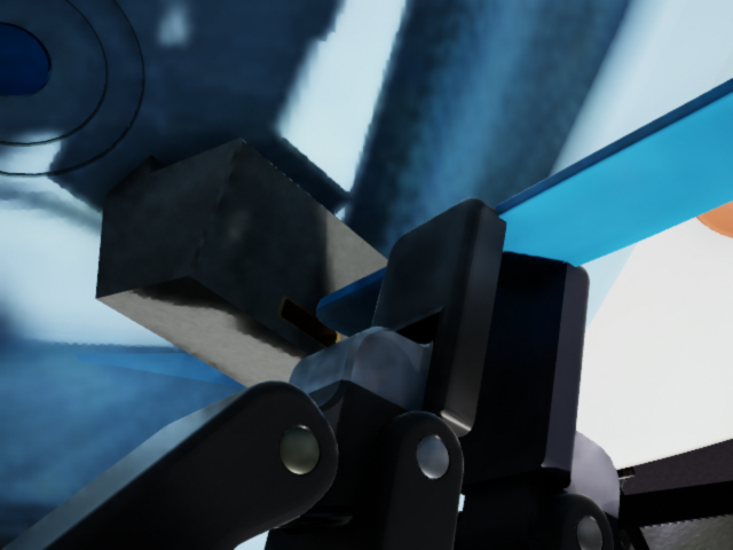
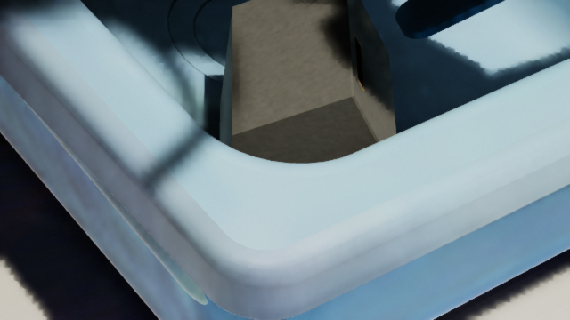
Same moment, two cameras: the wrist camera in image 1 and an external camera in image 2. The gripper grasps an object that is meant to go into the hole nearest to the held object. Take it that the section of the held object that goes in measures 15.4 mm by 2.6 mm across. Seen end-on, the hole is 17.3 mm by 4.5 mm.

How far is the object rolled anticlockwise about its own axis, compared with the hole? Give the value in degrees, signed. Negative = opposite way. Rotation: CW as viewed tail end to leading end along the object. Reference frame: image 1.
-1
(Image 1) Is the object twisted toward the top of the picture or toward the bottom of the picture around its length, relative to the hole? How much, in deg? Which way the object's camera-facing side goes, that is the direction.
1° up
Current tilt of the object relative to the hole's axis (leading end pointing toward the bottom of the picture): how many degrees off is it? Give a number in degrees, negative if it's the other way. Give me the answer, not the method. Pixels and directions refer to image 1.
+10
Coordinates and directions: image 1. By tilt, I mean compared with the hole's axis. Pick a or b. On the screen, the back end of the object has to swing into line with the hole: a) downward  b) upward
a
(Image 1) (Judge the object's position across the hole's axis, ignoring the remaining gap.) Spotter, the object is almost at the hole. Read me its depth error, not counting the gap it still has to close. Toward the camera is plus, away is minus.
+5.3 mm
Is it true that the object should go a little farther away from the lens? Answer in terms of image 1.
Yes
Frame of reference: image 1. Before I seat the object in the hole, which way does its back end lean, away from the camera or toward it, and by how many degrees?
Toward the camera, by 11 degrees.
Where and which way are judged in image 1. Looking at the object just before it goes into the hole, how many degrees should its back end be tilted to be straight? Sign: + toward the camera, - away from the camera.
-11°
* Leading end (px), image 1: [336, 326]
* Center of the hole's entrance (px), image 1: [310, 325]
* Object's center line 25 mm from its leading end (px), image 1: [410, 290]
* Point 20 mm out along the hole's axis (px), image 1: [378, 314]
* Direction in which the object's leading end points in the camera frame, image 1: [-0.57, 0.31, 0.76]
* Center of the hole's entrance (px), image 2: [359, 62]
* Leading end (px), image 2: [399, 27]
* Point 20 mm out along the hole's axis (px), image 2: [430, 38]
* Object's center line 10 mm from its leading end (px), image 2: [433, 10]
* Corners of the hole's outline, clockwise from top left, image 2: [354, 34], [360, 46], [364, 89], [357, 77]
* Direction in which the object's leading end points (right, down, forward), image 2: [-0.90, 0.43, 0.04]
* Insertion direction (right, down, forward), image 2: [-0.92, 0.29, 0.26]
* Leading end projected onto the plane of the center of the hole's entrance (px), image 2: [353, 42]
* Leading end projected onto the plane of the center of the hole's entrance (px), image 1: [293, 332]
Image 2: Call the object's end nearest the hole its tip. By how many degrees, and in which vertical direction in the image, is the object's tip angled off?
7° down
